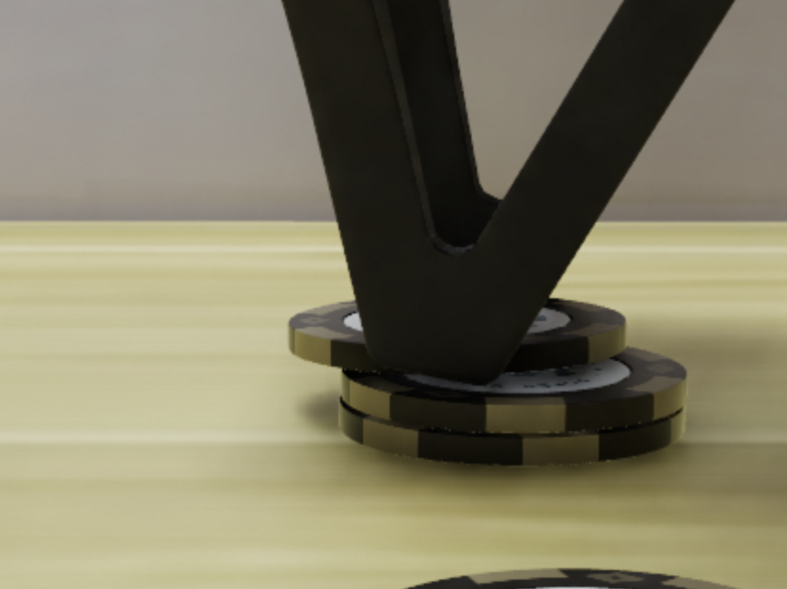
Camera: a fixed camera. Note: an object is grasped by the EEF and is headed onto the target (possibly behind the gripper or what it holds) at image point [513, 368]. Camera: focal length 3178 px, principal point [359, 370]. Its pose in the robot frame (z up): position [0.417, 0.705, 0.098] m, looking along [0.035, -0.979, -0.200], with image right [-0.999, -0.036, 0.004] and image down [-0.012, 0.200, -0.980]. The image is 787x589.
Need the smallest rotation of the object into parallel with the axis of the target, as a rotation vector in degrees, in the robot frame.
[-1, -1, 0]
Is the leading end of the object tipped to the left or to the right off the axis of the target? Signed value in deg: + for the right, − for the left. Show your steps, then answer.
Leading end at [457, 346]
10 mm back along its center line: [456, 263]
If it were straight, that would be at [457, 263]
The difference has a component of 1.6 px to the left
At about 8.45 px/mm, that's 1.6 / 8.45 = 0.2 mm
Its rear end leans asin(0.2 / 10) = 1° that way, so its leading end points to the right
Answer: 1
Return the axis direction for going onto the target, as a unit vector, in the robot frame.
[0.00, 0.00, -1.00]
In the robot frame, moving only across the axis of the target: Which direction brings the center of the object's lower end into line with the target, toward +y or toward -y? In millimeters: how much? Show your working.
Move to the right ≈ 6.7 mm, along [-1.00, 0.01, 0.00]
Move away from the viewer ≈ -8.8 mm, along [-0.01, -1.00, 0.00]
y: 6.7 × 0.01 + -8.8 × -1.0 = 8.9 mm
Answer: +y, 8.9 mm
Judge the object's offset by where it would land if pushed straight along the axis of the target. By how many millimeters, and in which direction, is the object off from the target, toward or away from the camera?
8.8 mm away from the camera
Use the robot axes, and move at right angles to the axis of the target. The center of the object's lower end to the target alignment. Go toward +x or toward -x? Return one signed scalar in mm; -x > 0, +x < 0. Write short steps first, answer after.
Move to the right ≈ 6.7 mm, along [-1.00, 0.01, 0.00]
Move away from the viewer ≈ -8.8 mm, along [-0.01, -1.00, 0.00]
x: 6.7 × -1.0 + -8.8 × -0.01 = -6.6 mm
Answer: 6.6
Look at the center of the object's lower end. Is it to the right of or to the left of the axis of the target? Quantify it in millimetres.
left, 6.7 mm
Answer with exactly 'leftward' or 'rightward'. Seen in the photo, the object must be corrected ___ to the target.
rightward
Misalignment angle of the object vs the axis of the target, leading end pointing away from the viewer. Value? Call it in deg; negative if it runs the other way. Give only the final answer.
-1
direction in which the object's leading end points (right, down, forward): [0.01, 0.98, 0.17]
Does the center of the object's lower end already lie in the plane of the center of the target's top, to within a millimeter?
yes
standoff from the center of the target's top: 0.8 mm
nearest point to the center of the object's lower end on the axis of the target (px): [513, 361]
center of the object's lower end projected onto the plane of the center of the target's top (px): [457, 352]
